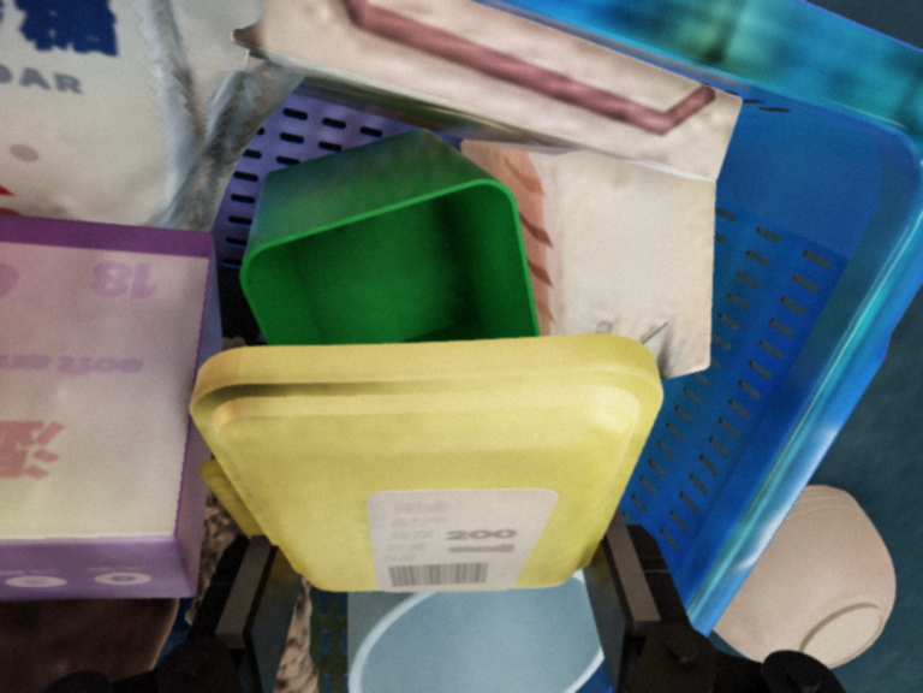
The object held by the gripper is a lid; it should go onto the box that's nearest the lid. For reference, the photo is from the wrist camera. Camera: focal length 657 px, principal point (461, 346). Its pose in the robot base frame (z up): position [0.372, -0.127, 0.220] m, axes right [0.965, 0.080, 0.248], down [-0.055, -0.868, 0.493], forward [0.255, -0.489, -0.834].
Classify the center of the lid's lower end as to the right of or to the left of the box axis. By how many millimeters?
Left, 8 mm

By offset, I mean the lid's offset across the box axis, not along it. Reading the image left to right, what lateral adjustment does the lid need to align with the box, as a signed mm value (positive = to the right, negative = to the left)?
+8 mm

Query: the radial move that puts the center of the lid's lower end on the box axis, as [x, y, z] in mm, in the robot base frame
[9.1, -0.6, 0.0]

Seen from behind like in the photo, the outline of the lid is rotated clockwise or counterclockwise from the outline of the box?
clockwise

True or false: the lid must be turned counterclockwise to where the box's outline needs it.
True

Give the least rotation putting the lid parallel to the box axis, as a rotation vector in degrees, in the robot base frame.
[-24, 11, 0]

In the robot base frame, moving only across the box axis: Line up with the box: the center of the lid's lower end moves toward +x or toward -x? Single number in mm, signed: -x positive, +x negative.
-9

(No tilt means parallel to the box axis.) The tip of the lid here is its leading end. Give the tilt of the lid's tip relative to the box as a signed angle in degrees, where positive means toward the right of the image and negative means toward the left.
+17.3°

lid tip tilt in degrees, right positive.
17.3

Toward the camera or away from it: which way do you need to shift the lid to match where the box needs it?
Away

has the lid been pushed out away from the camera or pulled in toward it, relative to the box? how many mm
pulled in toward the camera, 3 mm

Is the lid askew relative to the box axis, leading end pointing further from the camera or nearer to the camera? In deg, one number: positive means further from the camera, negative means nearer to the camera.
-20.2

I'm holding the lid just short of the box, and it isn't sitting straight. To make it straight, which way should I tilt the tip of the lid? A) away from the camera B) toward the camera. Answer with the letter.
A
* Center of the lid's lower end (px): (416, 477)
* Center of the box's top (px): (417, 360)
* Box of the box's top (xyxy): [224, 166, 559, 513]
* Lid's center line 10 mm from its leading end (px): (414, 526)
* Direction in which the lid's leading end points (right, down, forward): [-0.01, -0.80, 0.60]
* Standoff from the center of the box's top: 45 mm
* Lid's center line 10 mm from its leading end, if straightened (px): (426, 513)
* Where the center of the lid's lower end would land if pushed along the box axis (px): (382, 360)
